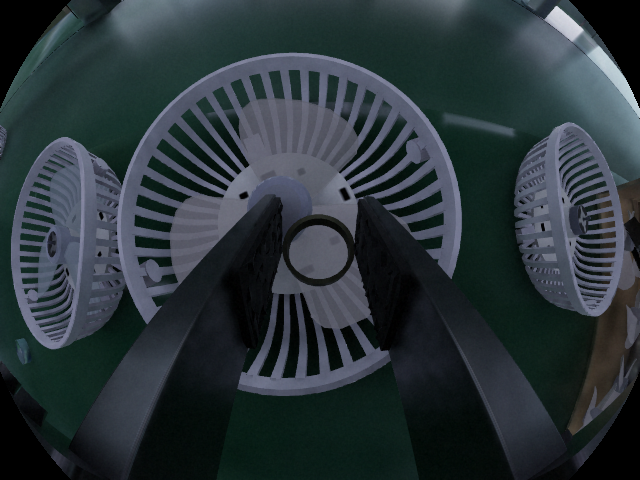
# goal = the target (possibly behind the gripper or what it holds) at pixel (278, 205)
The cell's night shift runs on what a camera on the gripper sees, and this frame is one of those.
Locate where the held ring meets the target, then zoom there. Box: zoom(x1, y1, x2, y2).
zoom(200, 120, 440, 360)
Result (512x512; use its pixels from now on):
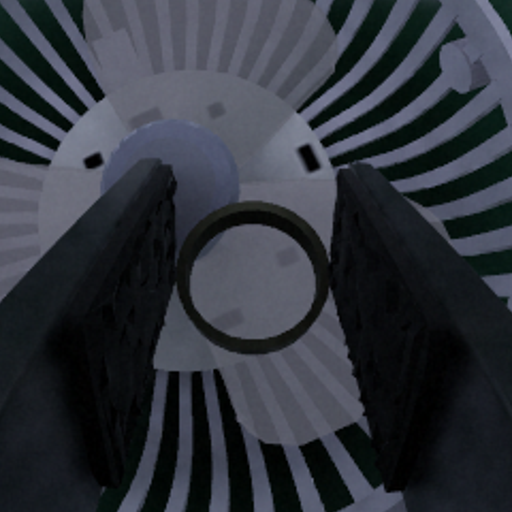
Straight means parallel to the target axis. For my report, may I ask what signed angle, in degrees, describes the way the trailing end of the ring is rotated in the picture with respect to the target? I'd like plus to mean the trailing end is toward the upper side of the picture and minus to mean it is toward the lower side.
+13°
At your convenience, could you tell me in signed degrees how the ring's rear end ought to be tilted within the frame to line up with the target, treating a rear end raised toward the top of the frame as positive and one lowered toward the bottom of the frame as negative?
-13°
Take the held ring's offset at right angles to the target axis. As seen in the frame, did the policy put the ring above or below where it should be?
Below
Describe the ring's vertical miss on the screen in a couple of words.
Too far down
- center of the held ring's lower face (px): (252, 282)
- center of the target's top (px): (167, 183)
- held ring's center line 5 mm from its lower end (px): (253, 275)
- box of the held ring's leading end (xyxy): [181, 216, 324, 355]
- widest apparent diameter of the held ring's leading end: 145 px
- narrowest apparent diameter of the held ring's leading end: 139 px
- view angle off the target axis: 16°
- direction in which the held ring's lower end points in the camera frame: [-0.02, 0.31, 0.95]
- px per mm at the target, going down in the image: 4.6
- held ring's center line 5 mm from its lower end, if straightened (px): (253, 282)
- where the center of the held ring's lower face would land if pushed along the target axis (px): (252, 283)
